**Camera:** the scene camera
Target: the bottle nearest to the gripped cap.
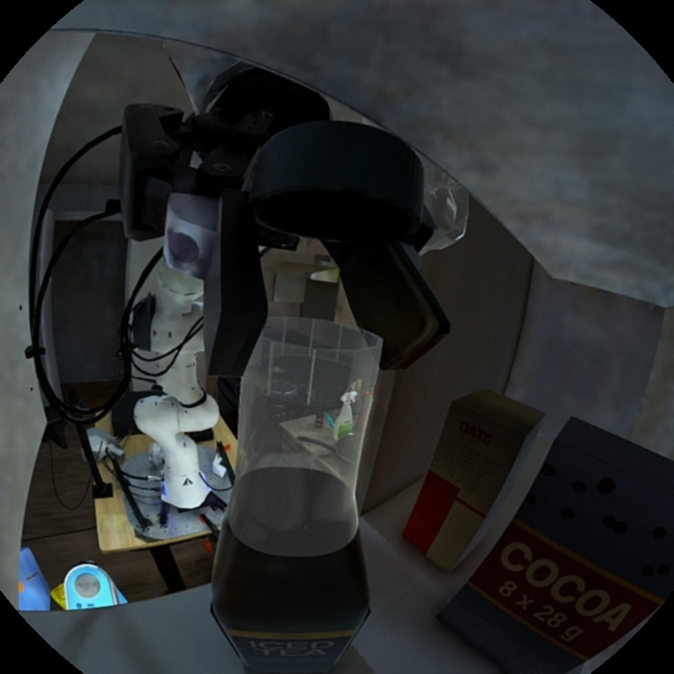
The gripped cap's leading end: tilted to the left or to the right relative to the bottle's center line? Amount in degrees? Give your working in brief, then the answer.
Leading end at (333, 221)
10 mm back along its center line: (337, 184)
If it were straight, that would be at (339, 182)
The difference has a component of 1.6 px to the left
At about 4.17 px/mm, that's 1.6 / 4.17 = 0.4 mm
Its tail end leans asin(0.4 / 10) = 2° that way, so its leading end points to the right
=> 2° right

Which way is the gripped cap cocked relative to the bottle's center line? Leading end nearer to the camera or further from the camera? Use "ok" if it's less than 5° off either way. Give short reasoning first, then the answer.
Leading end at (333, 221)
10 mm back along its center line: (337, 184)
If it were straight, that would be at (339, 182)
The difference has a component of 1.6 px further from the camera
At about 1.16 px/mm, that's 1.6 / 1.16 = 1.4 mm
Its tail end leans asin(1.4 / 10) = 8° that way, so its leading end points nearer to the camera
=> nearer

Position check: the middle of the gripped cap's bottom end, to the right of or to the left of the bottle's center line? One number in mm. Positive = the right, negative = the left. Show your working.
Leading end at (333, 221), bottle at (314, 330)
Gap along the axis ≈ 26.9 mm
Pushed straight on, it lands at (317, 332)
Its miss has a component of 4.2 px to the right
Scale that way ≈ 4.04 px/mm
Offset = 4.2 / 4.04 = 1.0 mm
=> 1.0

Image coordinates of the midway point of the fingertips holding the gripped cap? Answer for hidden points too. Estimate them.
(344, 357)

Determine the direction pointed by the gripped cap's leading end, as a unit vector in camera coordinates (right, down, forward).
[-0.10, 0.99, 0.09]

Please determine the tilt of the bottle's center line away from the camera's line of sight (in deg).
78

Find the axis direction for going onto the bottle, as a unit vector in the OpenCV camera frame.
[-0.14, 0.96, 0.23]
